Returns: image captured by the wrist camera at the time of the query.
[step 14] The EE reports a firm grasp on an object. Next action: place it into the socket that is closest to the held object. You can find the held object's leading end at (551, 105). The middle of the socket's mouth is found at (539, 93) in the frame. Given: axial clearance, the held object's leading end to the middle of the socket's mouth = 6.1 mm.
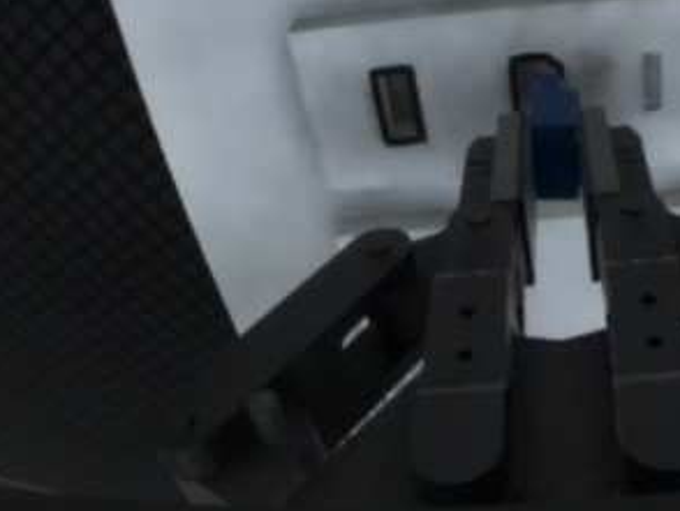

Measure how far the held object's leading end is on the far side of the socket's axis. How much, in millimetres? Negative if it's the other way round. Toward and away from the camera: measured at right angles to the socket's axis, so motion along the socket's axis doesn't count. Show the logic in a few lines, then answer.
Leading end at (551, 105), socket at (539, 93)
Gap along the axis ≈ 6.1 mm
Pushed straight in, it lands at (550, 93)
Its miss has a component of 1.2 px to the far side
Scale that way ≈ 3.38 px/mm
Offset = 1.2 / 3.38 = 0.4 mm
Final answer: 0.4

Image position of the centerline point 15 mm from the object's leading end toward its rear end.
(554, 139)

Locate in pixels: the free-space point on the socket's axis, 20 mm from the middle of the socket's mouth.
(541, 135)

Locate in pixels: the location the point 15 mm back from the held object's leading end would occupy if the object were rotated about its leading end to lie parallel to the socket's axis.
(554, 138)
